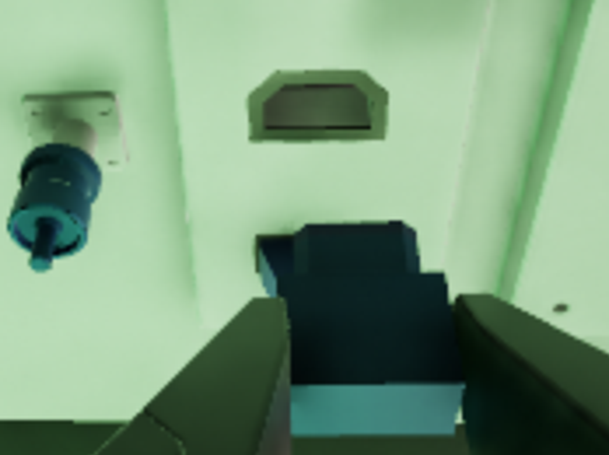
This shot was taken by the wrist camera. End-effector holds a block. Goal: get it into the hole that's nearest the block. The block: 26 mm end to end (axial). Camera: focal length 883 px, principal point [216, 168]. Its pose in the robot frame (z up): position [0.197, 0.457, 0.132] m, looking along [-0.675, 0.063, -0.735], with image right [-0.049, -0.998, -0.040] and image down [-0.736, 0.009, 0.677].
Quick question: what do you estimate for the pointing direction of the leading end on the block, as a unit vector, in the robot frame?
[0.06, 0.00, -1.00]

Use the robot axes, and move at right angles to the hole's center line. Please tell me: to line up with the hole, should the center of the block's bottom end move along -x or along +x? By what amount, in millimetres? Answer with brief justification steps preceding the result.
Move right ≈ -3.8 mm, along [0.10, -0.99, 0.00]
Move farther from the camera ≈ 2.6 mm, along [-0.99, -0.10, 0.00]
x: -3.8 × 0.1 + 2.6 × -0.99 = -3.0 mm
=> -x, 3.0 mm

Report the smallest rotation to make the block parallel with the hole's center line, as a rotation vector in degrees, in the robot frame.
[0, 3, 0]

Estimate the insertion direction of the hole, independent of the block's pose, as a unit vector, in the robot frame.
[0.00, 0.00, -1.00]

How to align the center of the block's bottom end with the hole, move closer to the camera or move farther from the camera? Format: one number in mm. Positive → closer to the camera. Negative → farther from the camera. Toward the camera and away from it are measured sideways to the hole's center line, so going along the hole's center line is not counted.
-2.6

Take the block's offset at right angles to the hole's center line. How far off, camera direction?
2.6 mm too close to the camera.

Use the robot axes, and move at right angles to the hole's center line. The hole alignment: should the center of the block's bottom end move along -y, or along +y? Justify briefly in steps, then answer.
Move right ≈ -3.8 mm, along [0.10, -0.99, 0.00]
Move farther from the camera ≈ 2.6 mm, along [-0.99, -0.10, 0.00]
y: -3.8 × -0.99 + 2.6 × -0.1 = 3.5 mm
=> +y

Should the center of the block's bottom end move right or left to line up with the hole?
left

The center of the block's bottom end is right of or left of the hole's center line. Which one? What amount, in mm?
right, 3.8 mm

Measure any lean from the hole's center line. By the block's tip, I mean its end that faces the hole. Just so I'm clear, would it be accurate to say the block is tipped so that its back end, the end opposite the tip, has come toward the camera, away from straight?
No

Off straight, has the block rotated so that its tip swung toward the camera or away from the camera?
Toward the camera
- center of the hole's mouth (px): [317, 107]
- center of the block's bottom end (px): [354, 240]
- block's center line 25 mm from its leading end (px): [368, 402]
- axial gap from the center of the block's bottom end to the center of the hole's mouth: 33.2 mm
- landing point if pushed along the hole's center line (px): [339, 93]
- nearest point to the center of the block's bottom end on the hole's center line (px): [328, 254]
